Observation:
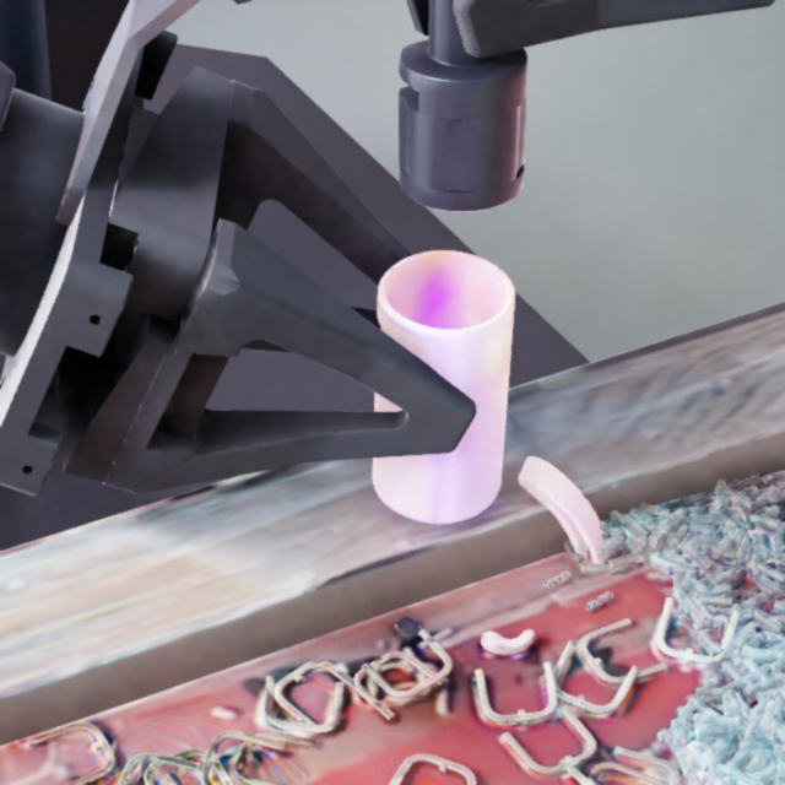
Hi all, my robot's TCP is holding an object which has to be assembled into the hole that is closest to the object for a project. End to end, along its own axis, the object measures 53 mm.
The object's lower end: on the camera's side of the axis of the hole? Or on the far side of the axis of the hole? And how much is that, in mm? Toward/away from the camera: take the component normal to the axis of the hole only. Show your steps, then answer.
Leading end at (461, 185), hole at (446, 290)
Gap along the axis ≈ 28.2 mm
Pushed straight in, it lands at (455, 287)
Its miss has a component of 3.3 px away from the camera
Scale that way ≈ 2.67 px/mm
Offset = 3.3 / 2.67 = 1.2 mm
So: Far side, 1.2 mm

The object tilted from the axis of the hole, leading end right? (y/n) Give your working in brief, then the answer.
Leading end at (461, 185)
30 mm back along its center line: (463, 58)
If it were straight, that would be at (467, 67)
The difference has a component of 5.2 px left
At about 4.72 px/mm, that's 5.2 / 4.72 = 1.1 mm
Its tail end leans asin(1.1 / 30) = 2° that way, so its leading end points right
So: Yes

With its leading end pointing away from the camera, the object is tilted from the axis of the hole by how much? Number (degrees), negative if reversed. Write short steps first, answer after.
If it were straight, the object would be seen about 55° from end-on
It's seen about 63° from end-on
Its tail end leans 63 - 55 = 8° away from the camera, so its leading end points towards the camera
So: -8
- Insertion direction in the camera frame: [-0.03, 0.77, 0.64]
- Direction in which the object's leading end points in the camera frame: [0.00, 0.85, 0.53]
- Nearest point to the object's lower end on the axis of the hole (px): (451, 187)
